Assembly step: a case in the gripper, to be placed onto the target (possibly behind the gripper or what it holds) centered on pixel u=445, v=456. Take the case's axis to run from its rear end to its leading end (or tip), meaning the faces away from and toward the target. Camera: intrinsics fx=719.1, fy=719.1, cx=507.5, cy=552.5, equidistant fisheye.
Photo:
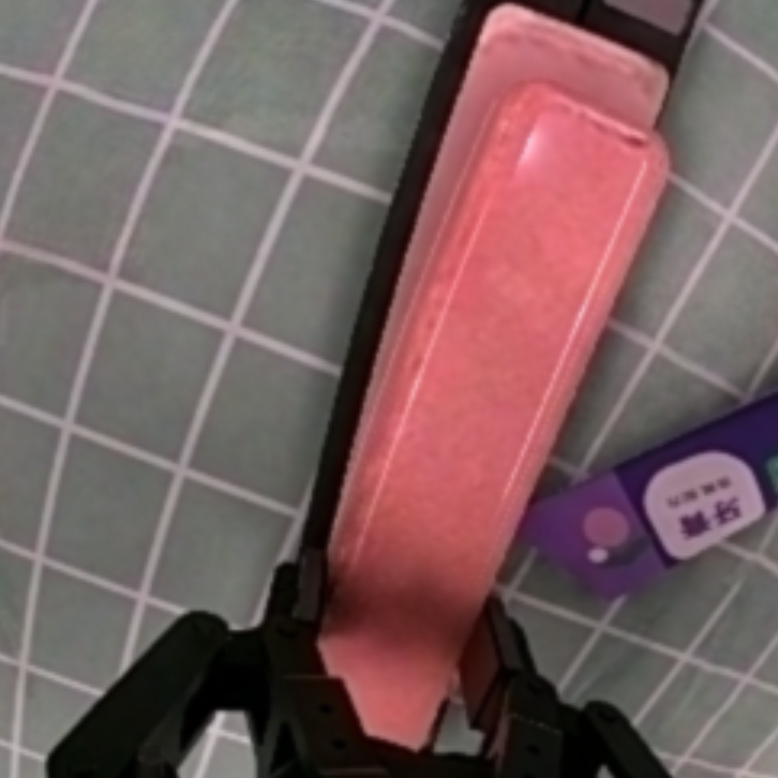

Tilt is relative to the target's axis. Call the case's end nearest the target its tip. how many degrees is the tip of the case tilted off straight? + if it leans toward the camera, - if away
-2°

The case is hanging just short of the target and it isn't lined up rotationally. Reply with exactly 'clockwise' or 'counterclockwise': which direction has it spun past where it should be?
clockwise

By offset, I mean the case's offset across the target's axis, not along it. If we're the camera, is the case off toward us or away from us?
toward us

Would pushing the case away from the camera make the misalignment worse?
No
